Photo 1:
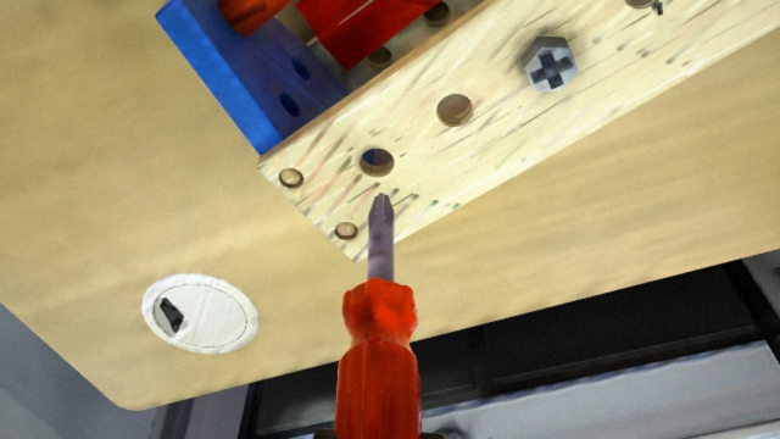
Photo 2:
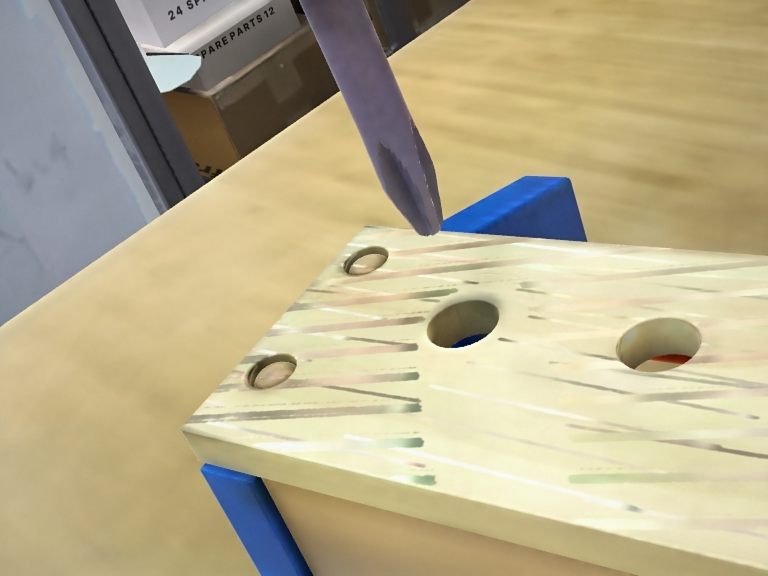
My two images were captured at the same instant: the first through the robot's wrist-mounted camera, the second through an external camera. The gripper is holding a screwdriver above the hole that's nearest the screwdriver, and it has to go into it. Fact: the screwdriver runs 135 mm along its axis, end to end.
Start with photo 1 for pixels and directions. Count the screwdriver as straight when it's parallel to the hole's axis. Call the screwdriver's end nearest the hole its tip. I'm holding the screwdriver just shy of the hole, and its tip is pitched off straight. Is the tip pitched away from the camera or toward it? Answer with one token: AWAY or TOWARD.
TOWARD
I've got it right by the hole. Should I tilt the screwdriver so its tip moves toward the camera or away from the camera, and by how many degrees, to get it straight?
Tip away from the camera, 3°
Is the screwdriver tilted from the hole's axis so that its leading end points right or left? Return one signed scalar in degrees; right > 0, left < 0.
0
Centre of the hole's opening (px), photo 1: (377,163)
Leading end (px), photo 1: (382,196)
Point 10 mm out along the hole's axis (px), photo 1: (376,176)
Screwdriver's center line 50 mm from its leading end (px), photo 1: (380,291)
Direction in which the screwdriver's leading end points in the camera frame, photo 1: [0.00, -0.67, 0.74]
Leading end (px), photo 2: (431,230)
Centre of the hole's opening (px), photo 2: (462,322)
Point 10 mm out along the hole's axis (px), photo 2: (448,283)
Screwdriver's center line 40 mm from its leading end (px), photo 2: (349,40)
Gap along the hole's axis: 24 mm
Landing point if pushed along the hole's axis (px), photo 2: (467,328)
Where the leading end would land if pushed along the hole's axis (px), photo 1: (382,163)
